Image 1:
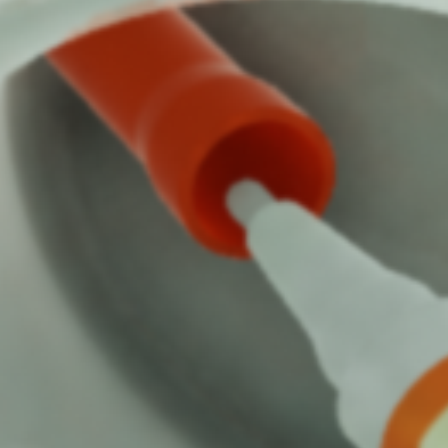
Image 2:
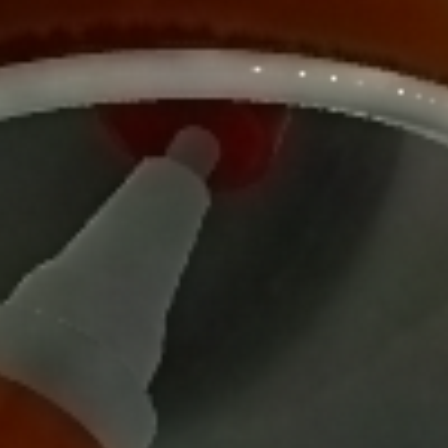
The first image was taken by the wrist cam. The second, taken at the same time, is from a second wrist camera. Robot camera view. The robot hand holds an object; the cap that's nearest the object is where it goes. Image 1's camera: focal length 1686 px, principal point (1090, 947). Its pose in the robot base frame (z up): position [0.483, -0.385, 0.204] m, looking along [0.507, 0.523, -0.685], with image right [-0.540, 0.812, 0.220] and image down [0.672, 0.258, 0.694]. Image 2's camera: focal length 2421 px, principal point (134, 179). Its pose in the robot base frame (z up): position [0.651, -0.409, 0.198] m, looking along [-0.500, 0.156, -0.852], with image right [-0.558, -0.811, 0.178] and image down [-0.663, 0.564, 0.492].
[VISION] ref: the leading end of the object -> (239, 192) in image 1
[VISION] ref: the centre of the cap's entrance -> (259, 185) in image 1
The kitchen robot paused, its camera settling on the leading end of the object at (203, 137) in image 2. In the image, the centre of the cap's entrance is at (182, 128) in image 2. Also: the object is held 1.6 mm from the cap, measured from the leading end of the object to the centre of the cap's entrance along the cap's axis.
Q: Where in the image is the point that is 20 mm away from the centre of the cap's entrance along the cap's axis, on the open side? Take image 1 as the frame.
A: (394, 323)
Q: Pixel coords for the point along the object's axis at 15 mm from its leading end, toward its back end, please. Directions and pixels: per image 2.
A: (116, 279)
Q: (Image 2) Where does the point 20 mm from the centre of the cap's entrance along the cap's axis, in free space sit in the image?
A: (81, 322)
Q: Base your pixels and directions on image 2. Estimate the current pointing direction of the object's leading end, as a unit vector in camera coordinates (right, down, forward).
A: [0.45, -0.72, 0.53]
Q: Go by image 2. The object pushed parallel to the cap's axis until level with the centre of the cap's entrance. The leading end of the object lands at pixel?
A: (211, 122)
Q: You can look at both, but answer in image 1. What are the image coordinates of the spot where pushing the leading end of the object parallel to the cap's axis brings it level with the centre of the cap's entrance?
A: (229, 181)
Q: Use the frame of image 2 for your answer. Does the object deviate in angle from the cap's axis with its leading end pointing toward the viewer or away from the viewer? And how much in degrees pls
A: 1.4 degrees toward
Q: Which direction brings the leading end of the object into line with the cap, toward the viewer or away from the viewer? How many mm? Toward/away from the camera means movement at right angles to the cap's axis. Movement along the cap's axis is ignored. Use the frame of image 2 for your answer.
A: 2 mm away
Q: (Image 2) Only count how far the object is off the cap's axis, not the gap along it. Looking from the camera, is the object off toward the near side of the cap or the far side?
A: Near side
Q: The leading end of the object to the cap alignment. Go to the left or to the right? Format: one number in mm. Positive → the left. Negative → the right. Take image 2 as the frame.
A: +2
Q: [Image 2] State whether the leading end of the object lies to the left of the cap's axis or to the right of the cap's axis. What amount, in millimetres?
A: 2 mm right
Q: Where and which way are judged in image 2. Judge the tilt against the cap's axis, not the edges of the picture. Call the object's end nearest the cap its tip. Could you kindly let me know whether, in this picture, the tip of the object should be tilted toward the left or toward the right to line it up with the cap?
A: The tip should be tilted toward the left.
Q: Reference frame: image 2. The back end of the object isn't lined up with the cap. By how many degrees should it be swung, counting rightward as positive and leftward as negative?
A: +3.7°
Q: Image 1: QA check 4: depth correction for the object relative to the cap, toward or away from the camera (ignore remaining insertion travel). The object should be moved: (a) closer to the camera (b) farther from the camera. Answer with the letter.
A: b
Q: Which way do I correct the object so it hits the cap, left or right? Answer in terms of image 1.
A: right
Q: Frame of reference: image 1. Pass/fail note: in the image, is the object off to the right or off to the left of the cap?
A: Off to the left
